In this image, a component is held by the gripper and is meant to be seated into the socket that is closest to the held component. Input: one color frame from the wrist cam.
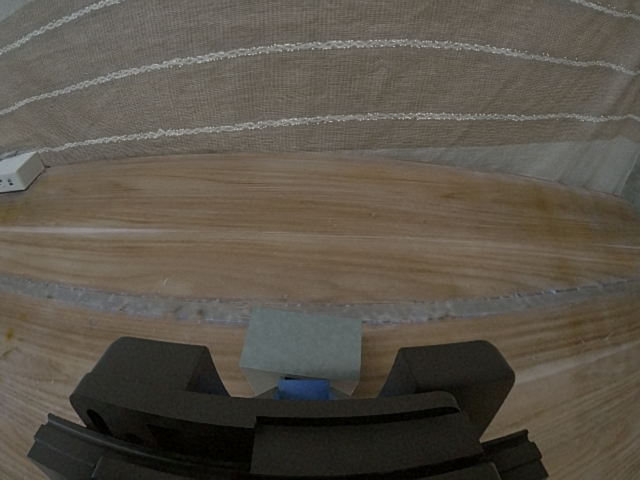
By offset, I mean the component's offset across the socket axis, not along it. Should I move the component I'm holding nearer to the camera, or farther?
I should move it farther.
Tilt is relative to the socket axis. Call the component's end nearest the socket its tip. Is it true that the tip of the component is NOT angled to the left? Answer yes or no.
no
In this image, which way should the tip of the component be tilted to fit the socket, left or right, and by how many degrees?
Right, 7 degrees
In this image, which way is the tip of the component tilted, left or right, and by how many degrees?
Left, 7 degrees
